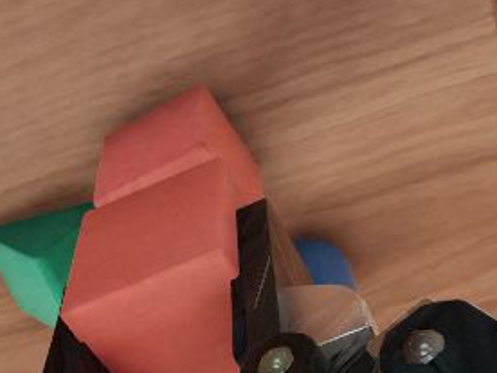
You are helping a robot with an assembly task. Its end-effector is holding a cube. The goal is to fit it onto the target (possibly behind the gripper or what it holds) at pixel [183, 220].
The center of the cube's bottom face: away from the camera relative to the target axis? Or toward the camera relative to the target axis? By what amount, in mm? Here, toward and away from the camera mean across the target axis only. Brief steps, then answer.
Leading end at x=186, y=241, target at x=183, y=220
Gap along the axis ≈ 23.6 mm
Pushed straight on, it lands at x=186, y=176
Its miss has a component of 44.8 px toward the camera
Scale that way ≈ 3.75 px/mm
Offset = 44.8 / 3.75 = 11.9 mm
=> toward, 11.9 mm
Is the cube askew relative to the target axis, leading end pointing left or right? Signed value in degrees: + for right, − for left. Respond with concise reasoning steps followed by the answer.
Leading end at x=186, y=241
20 mm back along its center line: x=185, y=309
If it were straight, that would be at x=187, y=310
The difference has a component of 1.5 px left
At about 5.84 px/mm, that's 1.5 / 5.84 = 0.3 mm
Its rear end leans asin(0.3 / 20) = 1° that way, so its leading end points right
=> +1
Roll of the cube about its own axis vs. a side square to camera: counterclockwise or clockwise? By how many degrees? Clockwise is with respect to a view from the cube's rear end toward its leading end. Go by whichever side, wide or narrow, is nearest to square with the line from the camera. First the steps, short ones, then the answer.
Across its leading end, its midline runs from x=120, y=268 to x=254, y=213
Square to the camera, that would run from x=111, y=240 to x=260, y=241
So it's rolled about 27° counterclockwise
=> counterclockwise, 27°
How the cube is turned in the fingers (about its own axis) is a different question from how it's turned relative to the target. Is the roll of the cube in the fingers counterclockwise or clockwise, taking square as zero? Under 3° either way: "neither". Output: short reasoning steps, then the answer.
Across its leading end, its midline runs from x=120, y=268 to x=254, y=213
Square in the fingers, that would run from x=122, y=269 to x=253, y=211
So it's rolled about 2° clockwise
=> neither
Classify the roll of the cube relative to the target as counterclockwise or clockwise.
clockwise
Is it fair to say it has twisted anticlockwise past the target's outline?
No
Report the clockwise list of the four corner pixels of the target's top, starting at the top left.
x=89, y=203, x=205, y=142, x=271, y=237, x=163, y=290
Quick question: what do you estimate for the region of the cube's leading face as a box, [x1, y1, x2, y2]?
[81, 152, 284, 319]
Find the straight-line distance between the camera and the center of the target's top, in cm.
18.2 cm
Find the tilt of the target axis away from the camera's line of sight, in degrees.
35°
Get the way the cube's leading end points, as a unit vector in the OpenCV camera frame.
[-0.09, -0.54, 0.84]
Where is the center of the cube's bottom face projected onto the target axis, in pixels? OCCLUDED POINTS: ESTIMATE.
x=183, y=288
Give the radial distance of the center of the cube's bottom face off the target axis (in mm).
12.0 mm
